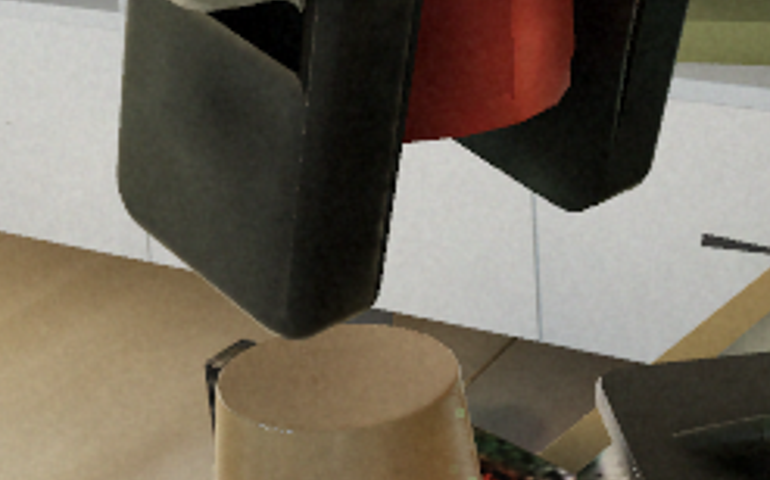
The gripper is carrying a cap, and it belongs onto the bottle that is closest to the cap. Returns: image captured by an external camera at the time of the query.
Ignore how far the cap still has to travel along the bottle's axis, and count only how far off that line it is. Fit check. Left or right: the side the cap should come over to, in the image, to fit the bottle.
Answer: Left
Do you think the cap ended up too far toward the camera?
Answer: No
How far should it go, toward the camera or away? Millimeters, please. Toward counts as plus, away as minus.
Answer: +3.8 mm
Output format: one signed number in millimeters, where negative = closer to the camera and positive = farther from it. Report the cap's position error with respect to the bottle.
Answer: 3.8
